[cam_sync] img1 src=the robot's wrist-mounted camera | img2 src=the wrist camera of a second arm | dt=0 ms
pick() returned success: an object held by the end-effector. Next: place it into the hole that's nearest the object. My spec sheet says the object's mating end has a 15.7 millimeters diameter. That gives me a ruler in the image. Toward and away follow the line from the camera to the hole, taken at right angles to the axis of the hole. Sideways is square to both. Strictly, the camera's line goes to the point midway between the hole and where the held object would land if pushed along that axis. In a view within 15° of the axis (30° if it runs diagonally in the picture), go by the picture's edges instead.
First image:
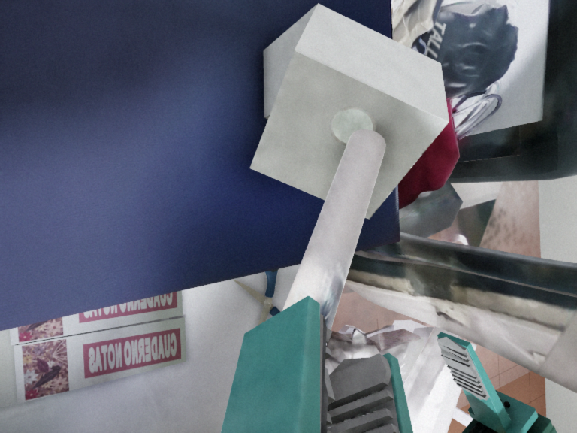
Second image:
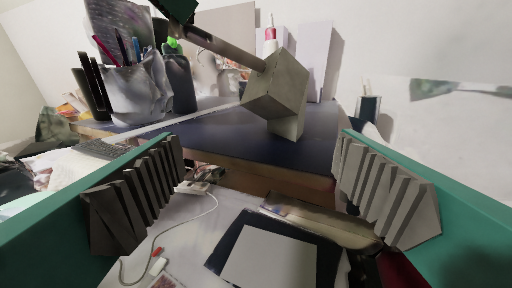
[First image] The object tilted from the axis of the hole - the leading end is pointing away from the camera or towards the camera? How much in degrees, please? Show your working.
If it were straight, the object would be seen about 34° from end-on
It's seen about 43° from end-on
Its tail end leans 43 - 34 = 9° away from the camera, so its leading end points towards the camera
=> towards, 9°
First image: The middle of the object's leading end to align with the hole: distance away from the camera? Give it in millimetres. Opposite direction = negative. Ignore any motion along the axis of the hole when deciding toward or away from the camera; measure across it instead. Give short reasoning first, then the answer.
The first image: leading end at (367, 143), hole at (352, 127)
The second image: leading end at (262, 66), hole at (261, 70)
Let g be the gap along the axis, d the offset away from the first image's camera, and s the offset to the right in the first image
s ≈ 7.2 mm
In the first image it looks 5.8 mm out along the axis: 0.53 g + 0.85 d - 0.03 s = 5.8
In the second image it looks 1.4 mm out along the axis: 0.94 g - 0.3 d - 0.19 s = 1.4
Solving: g = 4.3 mm, d = 4.4 mm
=> -4.4
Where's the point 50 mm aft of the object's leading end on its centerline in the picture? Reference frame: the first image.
(334, 238)
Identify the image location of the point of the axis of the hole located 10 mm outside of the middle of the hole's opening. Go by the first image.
(350, 140)
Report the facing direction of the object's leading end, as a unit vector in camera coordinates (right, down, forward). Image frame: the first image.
[0.34, -0.77, 0.54]
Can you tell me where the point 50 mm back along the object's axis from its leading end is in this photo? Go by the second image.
(225, 49)
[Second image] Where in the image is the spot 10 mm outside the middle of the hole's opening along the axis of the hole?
(255, 65)
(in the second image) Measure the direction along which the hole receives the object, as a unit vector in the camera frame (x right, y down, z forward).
[0.78, 0.34, 0.52]
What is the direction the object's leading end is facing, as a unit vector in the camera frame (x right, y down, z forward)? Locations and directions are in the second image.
[0.86, 0.16, 0.48]
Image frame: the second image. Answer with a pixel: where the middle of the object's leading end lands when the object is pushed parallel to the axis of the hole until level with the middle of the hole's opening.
(264, 68)
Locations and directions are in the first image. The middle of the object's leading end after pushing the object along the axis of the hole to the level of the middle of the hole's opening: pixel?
(367, 138)
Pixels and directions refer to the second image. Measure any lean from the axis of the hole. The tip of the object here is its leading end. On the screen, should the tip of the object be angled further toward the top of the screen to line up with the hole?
No
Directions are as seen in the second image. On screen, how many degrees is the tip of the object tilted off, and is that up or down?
11°, up
